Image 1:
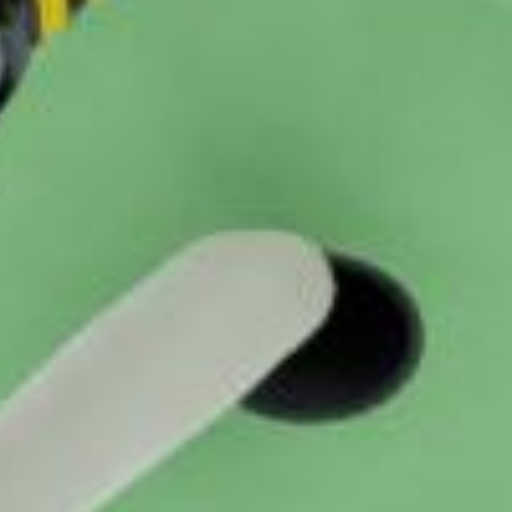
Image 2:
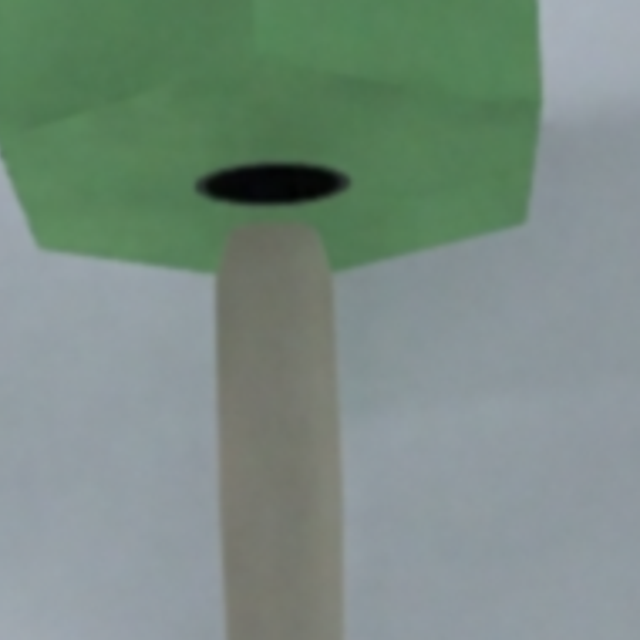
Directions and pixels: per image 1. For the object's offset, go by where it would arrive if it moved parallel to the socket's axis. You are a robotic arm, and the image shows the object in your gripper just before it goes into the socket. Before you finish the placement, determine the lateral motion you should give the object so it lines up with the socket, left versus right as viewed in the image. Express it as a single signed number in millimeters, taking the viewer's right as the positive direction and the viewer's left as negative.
+1 mm

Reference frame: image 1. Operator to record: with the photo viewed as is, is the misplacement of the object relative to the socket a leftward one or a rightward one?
Leftward

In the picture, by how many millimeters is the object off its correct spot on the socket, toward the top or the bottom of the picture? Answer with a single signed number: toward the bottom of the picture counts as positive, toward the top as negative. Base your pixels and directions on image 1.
-6 mm

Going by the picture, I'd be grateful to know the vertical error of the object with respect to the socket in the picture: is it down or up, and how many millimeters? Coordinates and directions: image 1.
Up, 6 mm

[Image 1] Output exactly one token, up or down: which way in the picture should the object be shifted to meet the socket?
down
